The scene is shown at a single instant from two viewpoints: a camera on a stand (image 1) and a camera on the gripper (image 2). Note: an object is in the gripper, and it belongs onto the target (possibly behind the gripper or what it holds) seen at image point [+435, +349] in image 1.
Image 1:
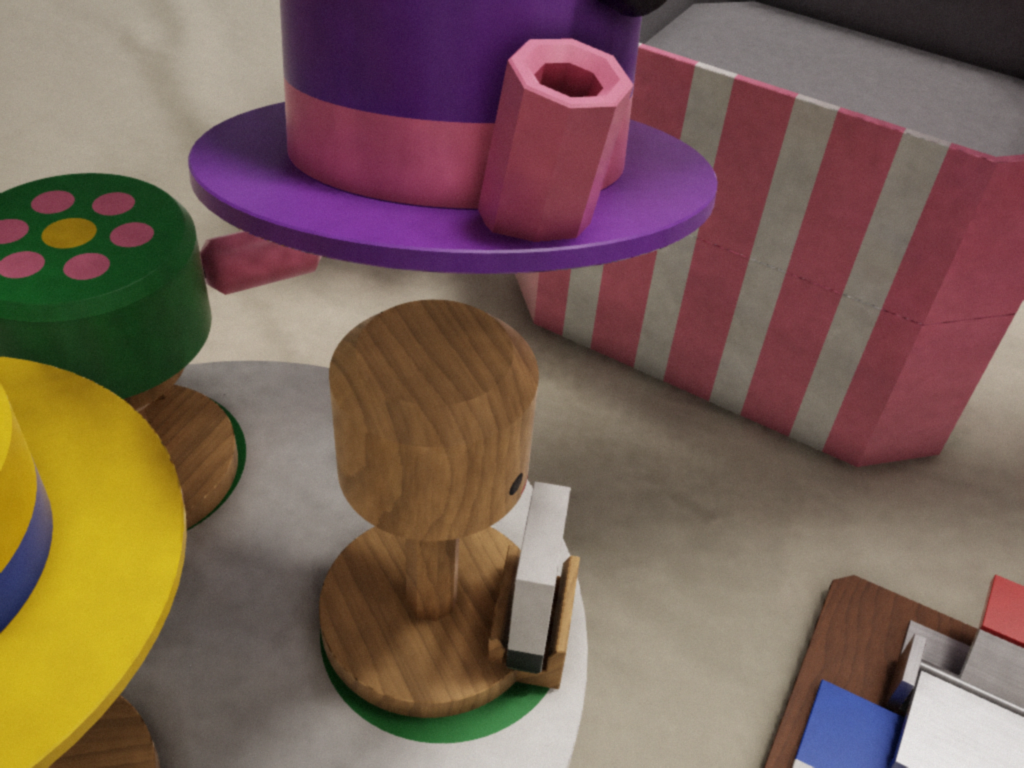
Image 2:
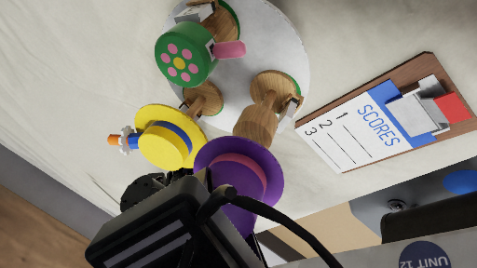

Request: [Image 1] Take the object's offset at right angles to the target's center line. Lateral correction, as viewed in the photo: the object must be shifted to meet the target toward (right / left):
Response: Left
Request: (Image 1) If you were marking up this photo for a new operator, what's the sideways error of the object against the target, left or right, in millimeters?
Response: Right, 3.0 mm
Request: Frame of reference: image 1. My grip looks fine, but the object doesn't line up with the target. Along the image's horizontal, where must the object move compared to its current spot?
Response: To the left of it.
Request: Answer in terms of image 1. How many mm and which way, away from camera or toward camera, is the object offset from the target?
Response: 3.7 mm toward the camera.
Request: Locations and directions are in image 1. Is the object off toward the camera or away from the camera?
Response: toward the camera
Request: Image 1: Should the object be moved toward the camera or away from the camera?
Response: away from the camera
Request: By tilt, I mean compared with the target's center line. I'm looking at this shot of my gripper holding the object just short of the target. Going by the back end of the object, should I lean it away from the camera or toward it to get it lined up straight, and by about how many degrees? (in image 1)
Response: Toward the camera, 14°
